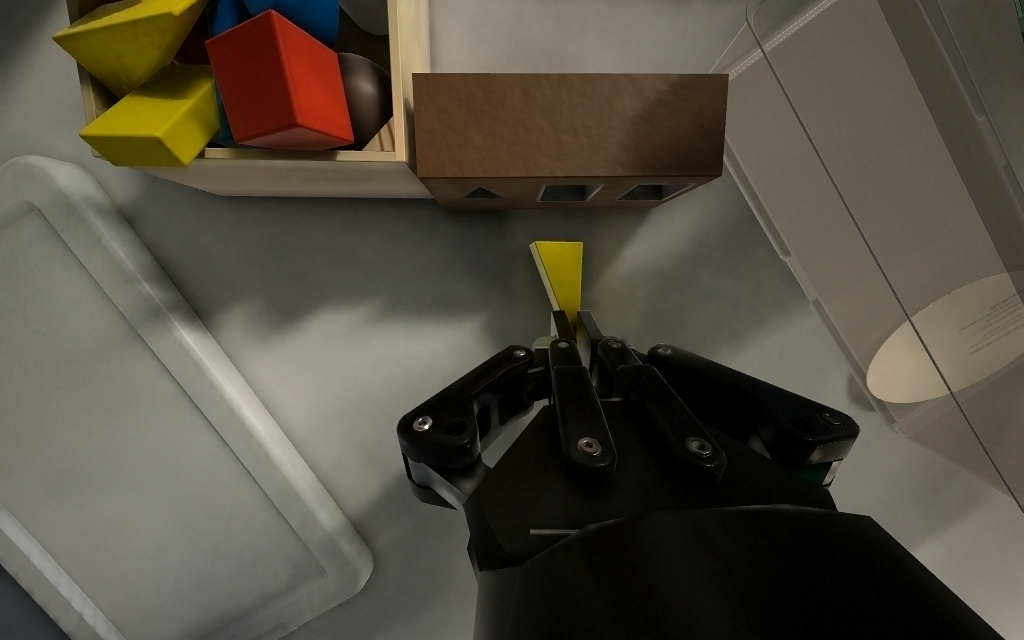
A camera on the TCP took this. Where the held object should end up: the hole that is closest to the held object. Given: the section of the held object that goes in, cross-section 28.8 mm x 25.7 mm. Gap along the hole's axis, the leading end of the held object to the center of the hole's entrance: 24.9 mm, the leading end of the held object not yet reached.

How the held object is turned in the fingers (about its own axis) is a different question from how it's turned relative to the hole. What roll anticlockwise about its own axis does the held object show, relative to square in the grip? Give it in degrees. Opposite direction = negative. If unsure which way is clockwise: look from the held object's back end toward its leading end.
-3
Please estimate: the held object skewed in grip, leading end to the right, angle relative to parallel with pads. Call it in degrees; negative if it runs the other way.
2
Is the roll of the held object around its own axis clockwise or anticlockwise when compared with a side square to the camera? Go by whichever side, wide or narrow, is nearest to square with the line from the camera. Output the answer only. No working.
clockwise
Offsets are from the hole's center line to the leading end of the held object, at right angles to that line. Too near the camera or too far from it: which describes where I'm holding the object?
Too far from it.
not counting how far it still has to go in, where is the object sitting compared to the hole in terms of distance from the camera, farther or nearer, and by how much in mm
farther, 5.2 mm
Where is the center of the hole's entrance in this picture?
(567, 193)
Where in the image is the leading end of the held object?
(554, 243)
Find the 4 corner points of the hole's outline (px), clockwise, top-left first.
(546, 185), (601, 185), (584, 200), (538, 201)
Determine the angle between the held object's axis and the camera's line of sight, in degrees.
86 deg
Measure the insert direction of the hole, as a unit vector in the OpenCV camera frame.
[-0.02, -0.99, -0.13]
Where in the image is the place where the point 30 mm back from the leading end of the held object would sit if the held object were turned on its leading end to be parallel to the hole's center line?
(554, 296)
